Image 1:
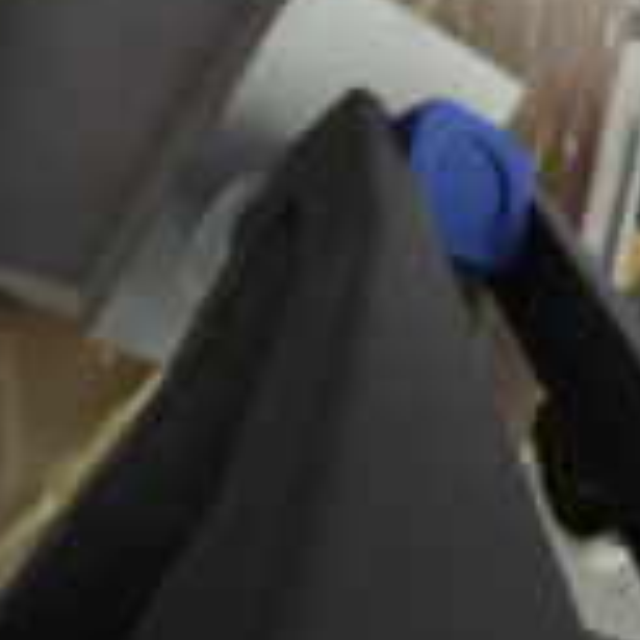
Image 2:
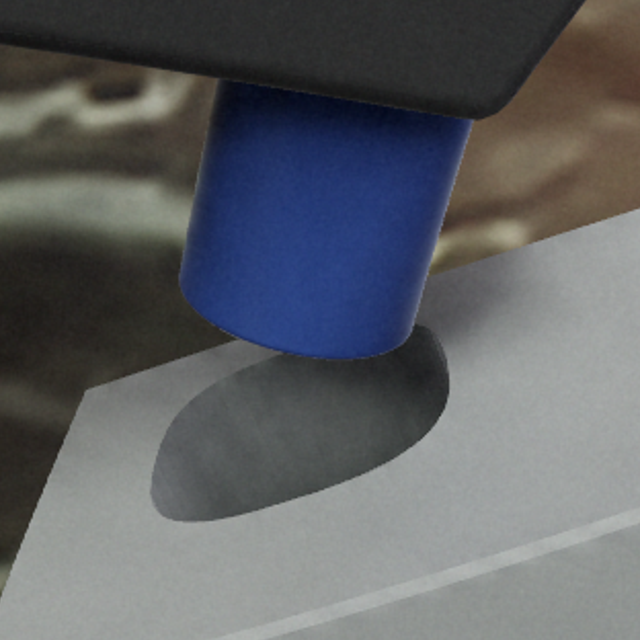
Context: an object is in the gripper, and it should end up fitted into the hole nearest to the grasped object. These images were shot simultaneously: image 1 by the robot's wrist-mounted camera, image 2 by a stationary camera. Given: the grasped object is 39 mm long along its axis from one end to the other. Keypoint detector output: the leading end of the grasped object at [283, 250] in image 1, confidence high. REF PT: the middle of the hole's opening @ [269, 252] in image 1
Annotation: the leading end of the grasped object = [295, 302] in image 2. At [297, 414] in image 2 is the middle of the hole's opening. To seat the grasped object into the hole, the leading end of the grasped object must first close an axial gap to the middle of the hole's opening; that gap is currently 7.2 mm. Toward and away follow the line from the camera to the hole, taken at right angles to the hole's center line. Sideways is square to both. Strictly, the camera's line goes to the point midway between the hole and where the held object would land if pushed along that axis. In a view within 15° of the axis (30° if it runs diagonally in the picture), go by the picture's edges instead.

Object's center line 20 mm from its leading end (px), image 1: [366, 220]
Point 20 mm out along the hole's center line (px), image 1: [306, 309]
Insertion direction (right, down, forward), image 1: [-0.36, -0.18, 0.92]
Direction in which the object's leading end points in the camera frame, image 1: [-0.58, 0.30, 0.75]
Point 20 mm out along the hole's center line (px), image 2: [184, 141]
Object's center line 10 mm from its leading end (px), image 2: [328, 159]
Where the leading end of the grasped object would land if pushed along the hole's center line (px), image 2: [334, 394]
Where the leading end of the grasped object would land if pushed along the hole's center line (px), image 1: [271, 232]

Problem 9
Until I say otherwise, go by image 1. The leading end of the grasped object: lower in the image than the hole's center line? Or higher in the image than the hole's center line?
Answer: Higher

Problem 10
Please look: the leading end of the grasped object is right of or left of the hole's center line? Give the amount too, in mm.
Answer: 0.3 mm right

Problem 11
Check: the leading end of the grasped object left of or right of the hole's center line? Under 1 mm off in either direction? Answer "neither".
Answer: neither

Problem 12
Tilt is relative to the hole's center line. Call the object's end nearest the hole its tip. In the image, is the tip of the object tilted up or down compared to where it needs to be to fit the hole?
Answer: down

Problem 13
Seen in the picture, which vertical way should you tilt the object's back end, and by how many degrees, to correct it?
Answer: Down, 26°

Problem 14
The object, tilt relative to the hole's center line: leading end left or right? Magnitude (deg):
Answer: 18 deg left

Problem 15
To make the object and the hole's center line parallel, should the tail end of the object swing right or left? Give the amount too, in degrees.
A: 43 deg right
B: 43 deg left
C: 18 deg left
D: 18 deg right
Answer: C

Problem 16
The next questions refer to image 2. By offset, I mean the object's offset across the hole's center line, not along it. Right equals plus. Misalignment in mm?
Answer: 2.8 mm

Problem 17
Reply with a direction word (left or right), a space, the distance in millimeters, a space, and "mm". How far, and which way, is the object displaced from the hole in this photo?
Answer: right 2.8 mm

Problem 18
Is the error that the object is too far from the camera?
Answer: Yes
